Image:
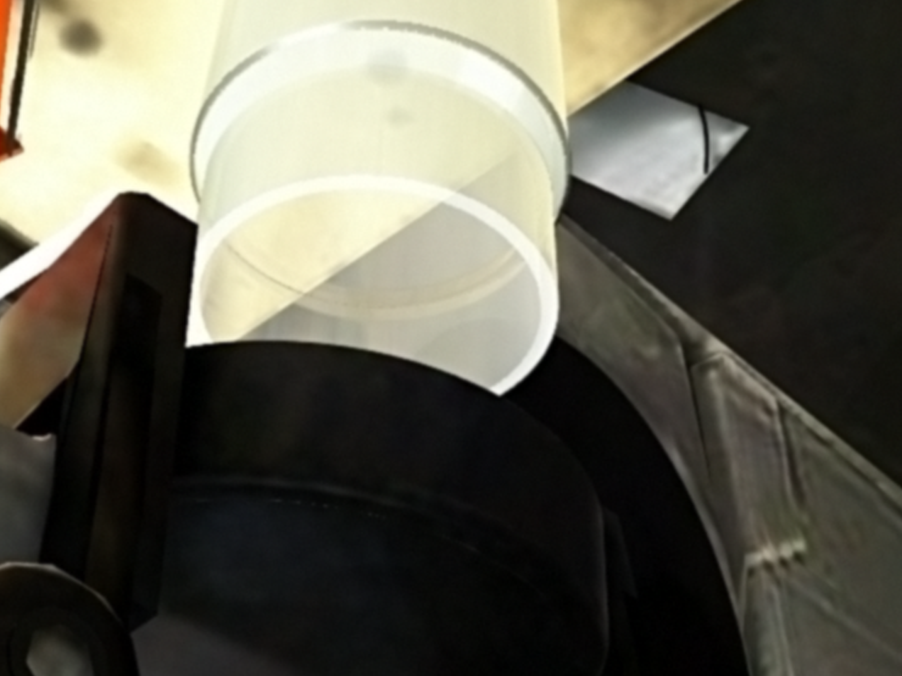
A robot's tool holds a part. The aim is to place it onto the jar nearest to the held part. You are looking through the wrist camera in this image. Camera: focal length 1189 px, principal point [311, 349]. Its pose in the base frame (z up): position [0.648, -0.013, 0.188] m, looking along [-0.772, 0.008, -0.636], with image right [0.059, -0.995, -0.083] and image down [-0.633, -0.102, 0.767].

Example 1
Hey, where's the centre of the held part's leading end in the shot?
[308, 524]
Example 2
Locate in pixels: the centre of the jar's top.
[368, 314]
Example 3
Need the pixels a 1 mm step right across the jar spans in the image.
9.1
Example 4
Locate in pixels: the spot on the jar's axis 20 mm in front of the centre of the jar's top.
[357, 466]
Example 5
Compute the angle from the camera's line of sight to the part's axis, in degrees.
58°
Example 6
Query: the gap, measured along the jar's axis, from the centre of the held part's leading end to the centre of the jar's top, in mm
30.9 mm
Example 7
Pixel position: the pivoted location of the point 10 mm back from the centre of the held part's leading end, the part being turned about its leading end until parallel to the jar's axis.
[298, 627]
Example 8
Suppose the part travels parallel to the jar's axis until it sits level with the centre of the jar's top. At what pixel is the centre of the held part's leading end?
[333, 272]
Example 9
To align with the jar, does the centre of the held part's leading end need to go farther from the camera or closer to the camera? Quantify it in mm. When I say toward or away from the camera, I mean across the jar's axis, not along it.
Farther, 6.3 mm
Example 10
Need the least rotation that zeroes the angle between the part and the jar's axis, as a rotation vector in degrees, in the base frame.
[1, 0, 0]
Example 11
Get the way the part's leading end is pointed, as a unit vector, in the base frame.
[-0.01, -0.02, -1.00]
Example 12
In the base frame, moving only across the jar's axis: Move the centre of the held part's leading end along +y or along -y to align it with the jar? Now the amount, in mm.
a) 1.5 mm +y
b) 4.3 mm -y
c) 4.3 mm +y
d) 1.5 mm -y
b
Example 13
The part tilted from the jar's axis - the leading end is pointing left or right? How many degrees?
Right, 1°
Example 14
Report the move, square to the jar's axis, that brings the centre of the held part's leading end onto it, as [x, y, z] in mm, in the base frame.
[-6.2, -4.3, 0.0]
